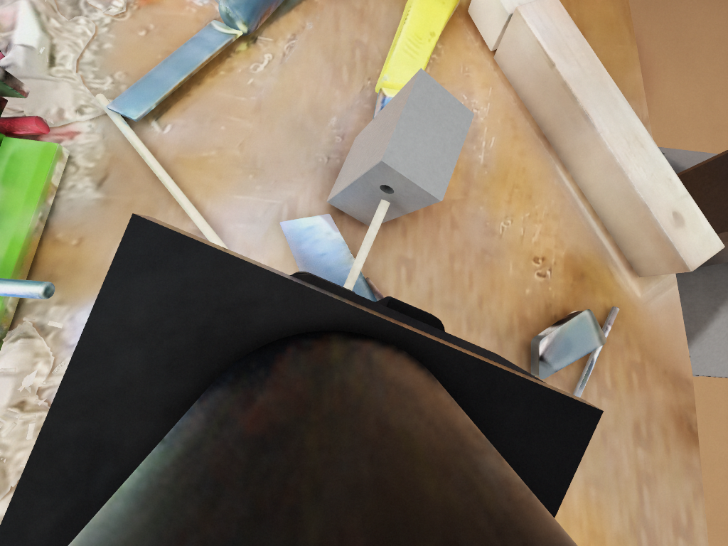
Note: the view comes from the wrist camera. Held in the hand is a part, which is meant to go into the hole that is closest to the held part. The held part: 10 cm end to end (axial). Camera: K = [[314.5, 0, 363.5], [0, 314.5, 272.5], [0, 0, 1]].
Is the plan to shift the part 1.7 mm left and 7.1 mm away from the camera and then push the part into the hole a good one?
Not yet. That move goes the wrong way. Tilt the part's back end 17.0° towards the camera, pivoting on its leading end. Move the part 1.7 mm left and 7.1 mm towards the camera. Then guide it straight in.
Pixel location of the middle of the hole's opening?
(386, 189)
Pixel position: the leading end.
(385, 201)
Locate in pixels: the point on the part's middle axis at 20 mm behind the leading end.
(369, 238)
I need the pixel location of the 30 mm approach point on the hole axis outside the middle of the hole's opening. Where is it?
(363, 245)
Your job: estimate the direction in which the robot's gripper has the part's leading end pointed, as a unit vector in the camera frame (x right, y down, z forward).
[0.40, -0.91, -0.09]
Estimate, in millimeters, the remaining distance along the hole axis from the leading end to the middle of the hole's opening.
2.5 mm
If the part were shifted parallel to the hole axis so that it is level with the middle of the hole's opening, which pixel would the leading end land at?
(387, 197)
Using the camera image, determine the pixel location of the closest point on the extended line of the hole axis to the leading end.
(384, 194)
